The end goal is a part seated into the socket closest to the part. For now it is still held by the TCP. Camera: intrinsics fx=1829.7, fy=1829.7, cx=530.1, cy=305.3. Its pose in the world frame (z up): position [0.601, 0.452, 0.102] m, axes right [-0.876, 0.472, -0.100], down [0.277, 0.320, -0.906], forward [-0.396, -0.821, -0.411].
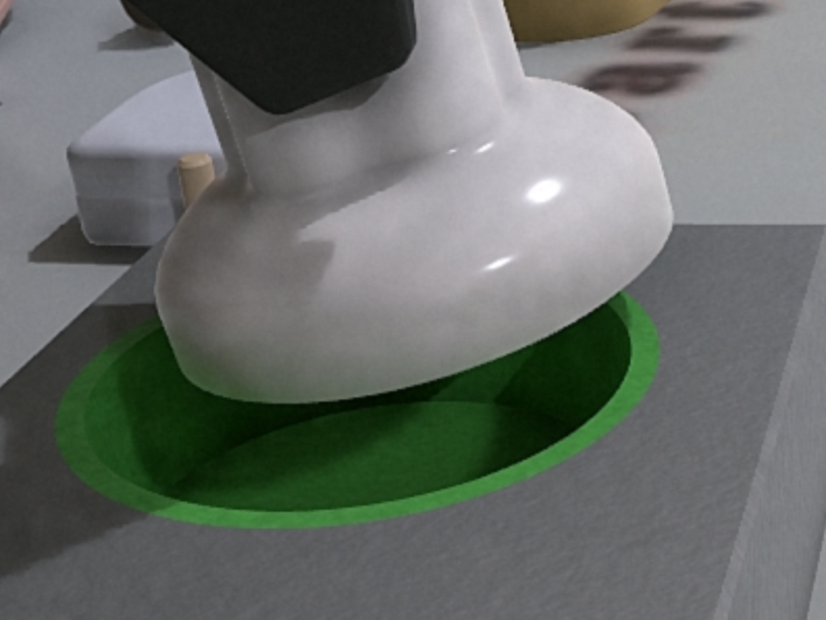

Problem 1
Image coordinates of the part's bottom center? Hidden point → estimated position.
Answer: (425, 279)
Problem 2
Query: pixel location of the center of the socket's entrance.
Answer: (359, 369)
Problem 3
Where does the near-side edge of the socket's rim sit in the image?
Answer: (372, 504)
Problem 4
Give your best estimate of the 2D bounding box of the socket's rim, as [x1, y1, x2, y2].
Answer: [84, 259, 630, 511]
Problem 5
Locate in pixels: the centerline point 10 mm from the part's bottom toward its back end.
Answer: (395, 185)
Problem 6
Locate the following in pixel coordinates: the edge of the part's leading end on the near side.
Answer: (443, 382)
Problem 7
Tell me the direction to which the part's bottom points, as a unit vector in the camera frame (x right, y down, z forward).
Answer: [0.26, 0.89, 0.38]
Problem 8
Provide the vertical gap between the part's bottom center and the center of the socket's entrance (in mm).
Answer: 4.9
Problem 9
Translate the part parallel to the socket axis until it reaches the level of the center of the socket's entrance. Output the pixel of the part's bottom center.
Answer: (431, 324)
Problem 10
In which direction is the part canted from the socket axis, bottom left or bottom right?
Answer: right
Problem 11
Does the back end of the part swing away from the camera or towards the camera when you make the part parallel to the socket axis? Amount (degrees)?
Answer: 2° towards
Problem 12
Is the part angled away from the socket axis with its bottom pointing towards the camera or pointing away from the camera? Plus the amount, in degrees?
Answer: 2° towards
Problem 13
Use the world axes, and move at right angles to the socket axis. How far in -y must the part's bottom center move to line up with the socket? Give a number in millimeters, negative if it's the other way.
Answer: -4.4
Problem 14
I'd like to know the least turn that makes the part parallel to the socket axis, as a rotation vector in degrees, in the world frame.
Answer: [-5, -8, 0]
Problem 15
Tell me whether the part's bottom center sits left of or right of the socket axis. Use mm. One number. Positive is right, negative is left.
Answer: 7.5
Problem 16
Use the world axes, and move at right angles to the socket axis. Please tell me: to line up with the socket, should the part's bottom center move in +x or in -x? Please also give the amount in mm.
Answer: 9.7 mm +x
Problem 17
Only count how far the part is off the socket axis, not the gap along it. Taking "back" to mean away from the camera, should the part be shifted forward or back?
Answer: forward
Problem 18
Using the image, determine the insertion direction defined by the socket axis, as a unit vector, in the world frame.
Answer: [0.00, 0.00, -1.00]
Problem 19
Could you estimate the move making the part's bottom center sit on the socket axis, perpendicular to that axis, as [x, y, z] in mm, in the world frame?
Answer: [9.7, 4.4, 0.0]
